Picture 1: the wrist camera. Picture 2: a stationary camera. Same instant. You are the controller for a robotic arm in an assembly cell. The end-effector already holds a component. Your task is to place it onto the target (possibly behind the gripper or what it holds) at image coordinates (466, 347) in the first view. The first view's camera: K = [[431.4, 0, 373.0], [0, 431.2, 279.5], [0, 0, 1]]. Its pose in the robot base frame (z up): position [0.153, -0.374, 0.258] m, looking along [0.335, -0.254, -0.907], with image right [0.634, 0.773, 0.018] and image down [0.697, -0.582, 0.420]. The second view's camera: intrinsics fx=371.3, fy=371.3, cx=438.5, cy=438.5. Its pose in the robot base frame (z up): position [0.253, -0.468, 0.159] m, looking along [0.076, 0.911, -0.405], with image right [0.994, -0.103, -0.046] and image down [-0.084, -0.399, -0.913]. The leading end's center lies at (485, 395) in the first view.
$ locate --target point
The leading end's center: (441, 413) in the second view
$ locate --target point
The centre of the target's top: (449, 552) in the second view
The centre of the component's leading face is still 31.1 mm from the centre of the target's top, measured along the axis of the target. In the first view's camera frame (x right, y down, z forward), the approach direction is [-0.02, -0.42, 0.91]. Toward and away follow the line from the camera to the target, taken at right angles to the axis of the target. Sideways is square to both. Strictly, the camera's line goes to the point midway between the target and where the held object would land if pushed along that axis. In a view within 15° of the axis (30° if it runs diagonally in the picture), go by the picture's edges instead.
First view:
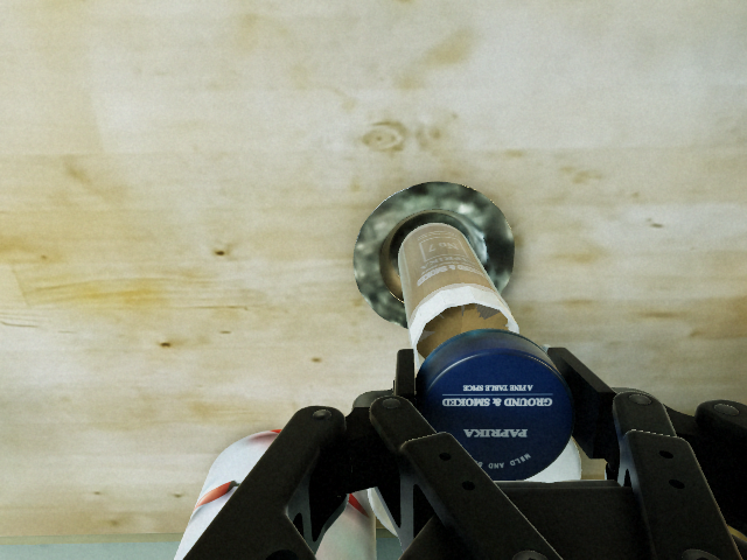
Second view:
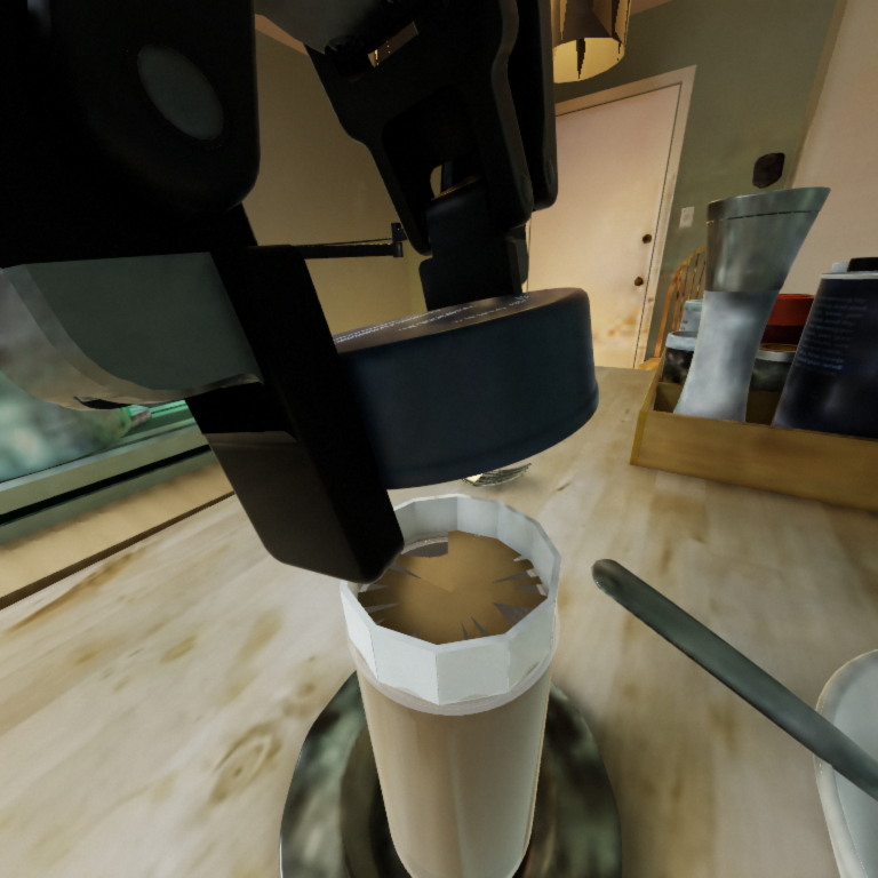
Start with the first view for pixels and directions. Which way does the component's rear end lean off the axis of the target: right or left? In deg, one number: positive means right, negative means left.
0

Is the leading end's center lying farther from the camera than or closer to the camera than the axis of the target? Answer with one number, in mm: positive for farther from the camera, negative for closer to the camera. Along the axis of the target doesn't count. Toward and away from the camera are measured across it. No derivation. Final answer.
-0.4

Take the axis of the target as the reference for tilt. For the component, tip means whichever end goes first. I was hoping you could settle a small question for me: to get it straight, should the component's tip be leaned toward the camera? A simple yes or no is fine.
Yes

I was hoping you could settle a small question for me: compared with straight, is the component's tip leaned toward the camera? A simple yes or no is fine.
No

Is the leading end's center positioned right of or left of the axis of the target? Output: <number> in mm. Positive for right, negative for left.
+0.2
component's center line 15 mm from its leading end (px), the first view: (495, 420)
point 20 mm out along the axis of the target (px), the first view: (478, 377)
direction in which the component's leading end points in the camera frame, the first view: [0.05, -0.27, 0.96]
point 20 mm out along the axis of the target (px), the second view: (445, 468)
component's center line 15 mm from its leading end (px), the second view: (422, 327)
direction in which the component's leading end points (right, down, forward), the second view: [0.21, 0.91, 0.37]
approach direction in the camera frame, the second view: [0.05, 0.91, 0.41]
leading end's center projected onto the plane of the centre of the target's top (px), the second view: (447, 551)
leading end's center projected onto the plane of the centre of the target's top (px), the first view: (466, 346)

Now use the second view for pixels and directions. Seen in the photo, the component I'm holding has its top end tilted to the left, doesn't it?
Yes
